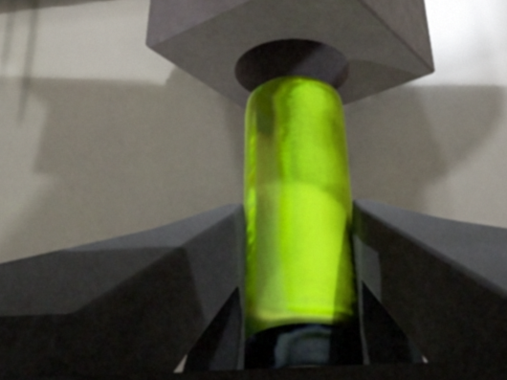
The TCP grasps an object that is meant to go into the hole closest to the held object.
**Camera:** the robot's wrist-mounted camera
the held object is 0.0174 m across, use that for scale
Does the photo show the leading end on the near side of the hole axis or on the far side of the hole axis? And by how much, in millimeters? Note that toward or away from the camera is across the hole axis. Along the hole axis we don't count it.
near side, 2.6 mm
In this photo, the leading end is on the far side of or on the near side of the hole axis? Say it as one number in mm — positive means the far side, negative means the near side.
-2.6
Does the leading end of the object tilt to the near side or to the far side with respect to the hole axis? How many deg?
far side, 6°
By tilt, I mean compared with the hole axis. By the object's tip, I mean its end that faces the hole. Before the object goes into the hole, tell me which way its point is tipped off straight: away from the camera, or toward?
Away
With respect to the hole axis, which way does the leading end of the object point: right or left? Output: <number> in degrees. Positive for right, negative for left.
-1
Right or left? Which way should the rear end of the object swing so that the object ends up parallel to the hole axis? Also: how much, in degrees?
left, 1°
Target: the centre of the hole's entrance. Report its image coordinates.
(292, 72)
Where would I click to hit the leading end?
(294, 102)
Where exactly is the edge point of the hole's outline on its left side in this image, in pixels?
(234, 73)
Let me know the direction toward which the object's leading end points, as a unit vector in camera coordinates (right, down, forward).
[-0.03, -0.77, 0.63]
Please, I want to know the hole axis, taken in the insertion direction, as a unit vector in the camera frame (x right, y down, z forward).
[-0.02, -0.84, 0.55]
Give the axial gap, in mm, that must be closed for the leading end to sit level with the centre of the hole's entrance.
8.1 mm
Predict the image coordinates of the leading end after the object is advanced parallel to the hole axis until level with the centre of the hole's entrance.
(293, 64)
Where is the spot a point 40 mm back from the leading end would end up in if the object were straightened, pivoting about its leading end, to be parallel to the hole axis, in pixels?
(299, 333)
